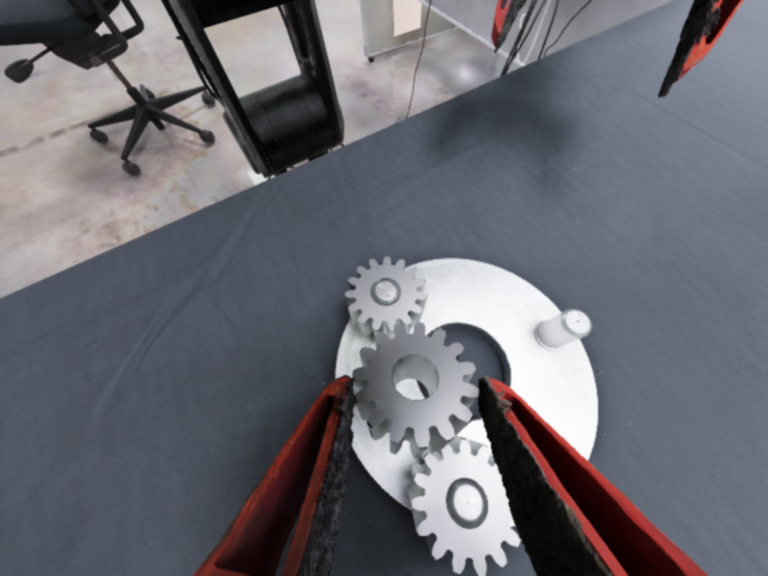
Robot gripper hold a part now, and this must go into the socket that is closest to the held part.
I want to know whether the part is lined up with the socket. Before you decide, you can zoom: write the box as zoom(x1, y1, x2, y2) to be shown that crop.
zoom(280, 236, 620, 576)
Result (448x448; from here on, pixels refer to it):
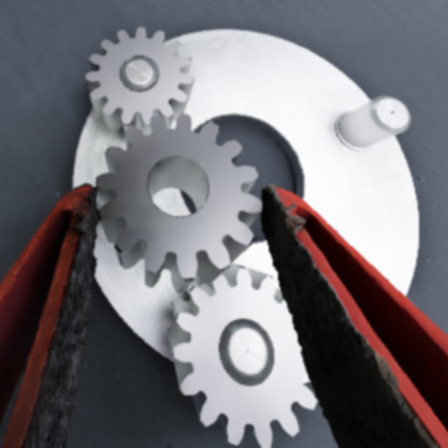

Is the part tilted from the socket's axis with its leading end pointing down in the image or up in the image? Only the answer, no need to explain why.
down

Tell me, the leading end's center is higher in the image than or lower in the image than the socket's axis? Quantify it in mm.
lower, 16.3 mm

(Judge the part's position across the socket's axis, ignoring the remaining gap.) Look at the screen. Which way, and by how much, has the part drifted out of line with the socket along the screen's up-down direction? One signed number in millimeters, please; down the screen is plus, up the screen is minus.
+16.3 mm

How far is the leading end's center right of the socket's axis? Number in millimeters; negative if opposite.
-30.4

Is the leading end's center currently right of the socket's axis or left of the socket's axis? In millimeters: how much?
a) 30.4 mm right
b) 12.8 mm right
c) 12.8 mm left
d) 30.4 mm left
d
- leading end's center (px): (172, 212)
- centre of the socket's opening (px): (240, 174)
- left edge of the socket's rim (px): (177, 174)
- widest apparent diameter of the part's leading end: 145 px
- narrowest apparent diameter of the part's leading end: 135 px
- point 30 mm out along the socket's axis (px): (261, 160)
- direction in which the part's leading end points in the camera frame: [0.02, 0.60, 0.80]
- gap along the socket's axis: 32.1 mm
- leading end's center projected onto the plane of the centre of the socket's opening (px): (167, 217)
